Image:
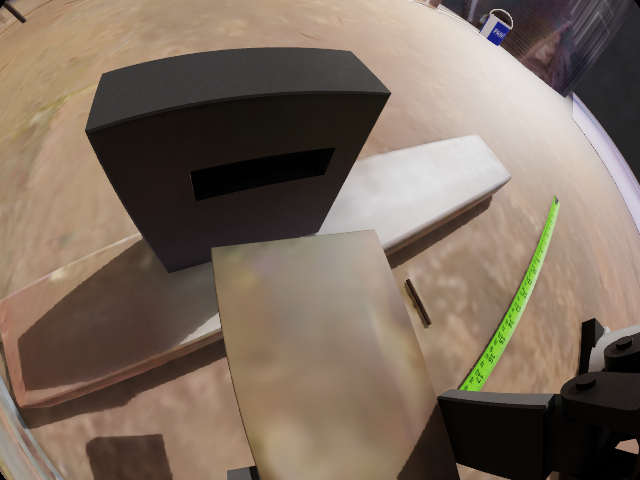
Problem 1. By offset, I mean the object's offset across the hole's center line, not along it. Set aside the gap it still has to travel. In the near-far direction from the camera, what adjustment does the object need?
Move it farther from the camera.
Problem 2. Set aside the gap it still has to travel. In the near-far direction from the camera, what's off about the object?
It's too near the camera.
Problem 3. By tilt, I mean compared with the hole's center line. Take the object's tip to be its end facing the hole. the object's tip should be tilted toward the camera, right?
yes
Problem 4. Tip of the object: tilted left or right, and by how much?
Right by 6°
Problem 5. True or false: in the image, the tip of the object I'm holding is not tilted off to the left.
True
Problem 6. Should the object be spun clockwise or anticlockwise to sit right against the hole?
anticlockwise
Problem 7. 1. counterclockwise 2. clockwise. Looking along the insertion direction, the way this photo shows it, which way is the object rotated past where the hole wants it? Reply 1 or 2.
2
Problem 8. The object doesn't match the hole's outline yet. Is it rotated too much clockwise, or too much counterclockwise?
It's rotated too much clockwise.
